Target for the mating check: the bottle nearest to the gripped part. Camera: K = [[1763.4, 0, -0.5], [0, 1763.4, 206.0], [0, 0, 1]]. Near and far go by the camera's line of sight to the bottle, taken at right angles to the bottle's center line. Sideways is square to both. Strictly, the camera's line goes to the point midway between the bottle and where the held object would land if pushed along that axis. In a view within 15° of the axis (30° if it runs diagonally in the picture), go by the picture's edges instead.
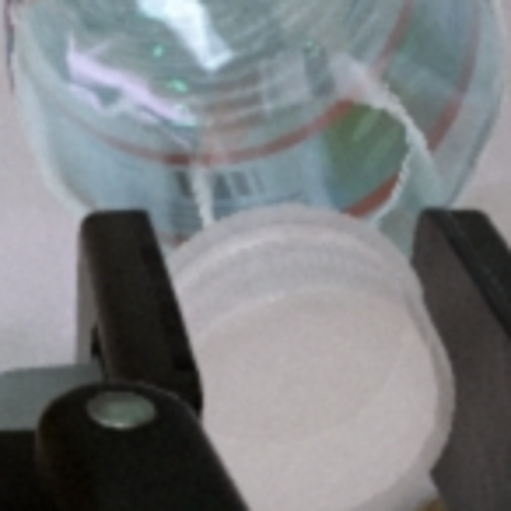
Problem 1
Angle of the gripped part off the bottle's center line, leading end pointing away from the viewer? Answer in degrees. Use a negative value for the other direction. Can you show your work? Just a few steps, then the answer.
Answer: If it were straight, the gripped part would be seen about 29° from end-on
It's seen about 31° from end-on
Its back end leans 31 - 29 = 2° away from the viewer, so its leading end points toward the viewer
Final answer: -2
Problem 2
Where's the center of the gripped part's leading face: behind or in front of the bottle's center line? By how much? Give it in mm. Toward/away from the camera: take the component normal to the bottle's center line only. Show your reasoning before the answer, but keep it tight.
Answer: Leading end at (279, 337), bottle at (326, 211)
Gap along the axis ≈ 16.4 mm
Pushed straight on, it lands at (254, 266)
Its miss has a component of 24.7 px away from the viewer
Scale that way ≈ 8.68 px/mm
Offset = 24.7 / 8.68 = 2.8 mm
Final answer: 2.8 mm behind
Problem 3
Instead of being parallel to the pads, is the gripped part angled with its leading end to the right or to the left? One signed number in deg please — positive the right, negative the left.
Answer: 0
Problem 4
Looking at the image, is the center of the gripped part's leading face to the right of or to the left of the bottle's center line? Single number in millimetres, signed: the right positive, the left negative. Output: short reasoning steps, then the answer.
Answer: Leading end at (279, 337), bottle at (326, 211)
Gap along the axis ≈ 16.4 mm
Pushed straight on, it lands at (254, 266)
Its miss has a component of 87.8 px to the left
Scale that way ≈ 9.71 px/mm
Offset = 87.8 / 9.71 = 9.0 mm
Final answer: -9.0
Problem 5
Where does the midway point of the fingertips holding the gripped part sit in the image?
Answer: (274, 299)
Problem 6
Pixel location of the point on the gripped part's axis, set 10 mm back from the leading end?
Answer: (297, 391)
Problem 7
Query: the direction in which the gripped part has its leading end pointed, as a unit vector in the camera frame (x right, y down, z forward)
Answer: [-0.02, -0.42, 0.91]
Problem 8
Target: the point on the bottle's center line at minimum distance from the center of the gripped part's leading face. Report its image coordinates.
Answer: (358, 278)
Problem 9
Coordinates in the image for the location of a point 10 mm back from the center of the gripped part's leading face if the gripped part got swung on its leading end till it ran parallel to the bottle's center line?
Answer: (296, 387)
